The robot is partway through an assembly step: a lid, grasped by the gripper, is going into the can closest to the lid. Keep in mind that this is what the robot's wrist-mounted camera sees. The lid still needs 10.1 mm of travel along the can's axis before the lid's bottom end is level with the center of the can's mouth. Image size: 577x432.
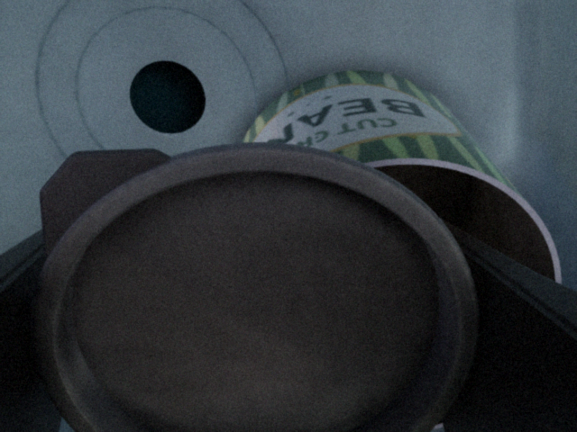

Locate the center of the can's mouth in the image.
[392, 315]
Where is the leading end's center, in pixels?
[258, 315]
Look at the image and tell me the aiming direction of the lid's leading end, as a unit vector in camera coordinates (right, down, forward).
[-0.05, -0.48, 0.88]
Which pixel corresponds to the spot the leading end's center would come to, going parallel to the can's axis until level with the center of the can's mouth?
[258, 280]
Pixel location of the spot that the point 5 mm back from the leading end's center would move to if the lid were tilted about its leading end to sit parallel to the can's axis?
[258, 334]
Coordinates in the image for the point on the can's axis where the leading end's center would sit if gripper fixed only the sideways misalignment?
[403, 350]
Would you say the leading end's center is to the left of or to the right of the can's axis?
Left
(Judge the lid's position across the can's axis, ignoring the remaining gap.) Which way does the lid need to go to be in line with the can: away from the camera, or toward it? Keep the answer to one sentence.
It needs to go away from the camera.
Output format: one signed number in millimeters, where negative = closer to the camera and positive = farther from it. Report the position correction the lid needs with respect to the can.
12.2
